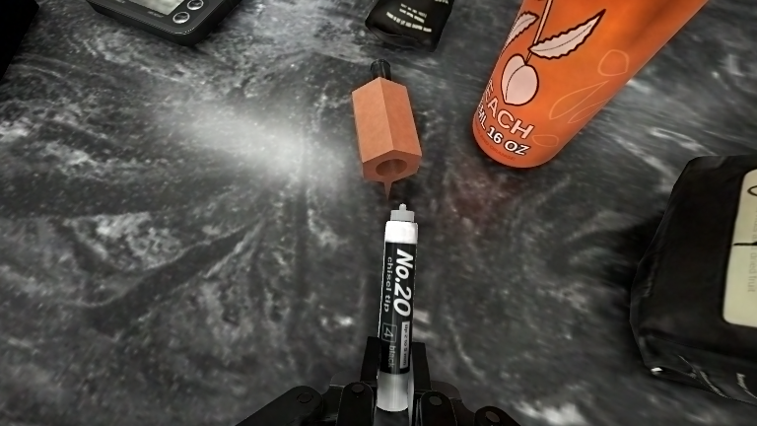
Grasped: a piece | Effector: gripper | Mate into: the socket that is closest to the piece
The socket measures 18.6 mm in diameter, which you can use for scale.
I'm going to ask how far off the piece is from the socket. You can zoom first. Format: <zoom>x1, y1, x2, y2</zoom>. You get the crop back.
<zoom>320, 150, 560, 390</zoom>
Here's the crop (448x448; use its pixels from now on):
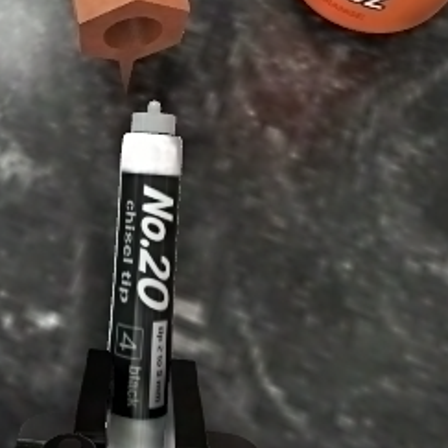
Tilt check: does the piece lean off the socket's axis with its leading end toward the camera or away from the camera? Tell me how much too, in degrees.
toward, 15°
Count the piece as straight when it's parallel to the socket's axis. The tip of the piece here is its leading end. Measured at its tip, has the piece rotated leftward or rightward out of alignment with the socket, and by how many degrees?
Rightward, 14°
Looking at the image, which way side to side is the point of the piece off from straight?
Right
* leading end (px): (154, 100)
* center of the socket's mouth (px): (132, 33)
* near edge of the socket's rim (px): (129, 18)
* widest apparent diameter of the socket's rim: 61 px
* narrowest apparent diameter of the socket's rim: 30 px
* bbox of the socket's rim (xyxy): [102, 17, 162, 49]
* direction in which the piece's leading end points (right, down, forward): [0.07, -0.99, 0.10]
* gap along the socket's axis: 23.0 mm
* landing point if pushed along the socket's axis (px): (141, 32)
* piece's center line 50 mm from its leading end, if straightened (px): (188, 276)
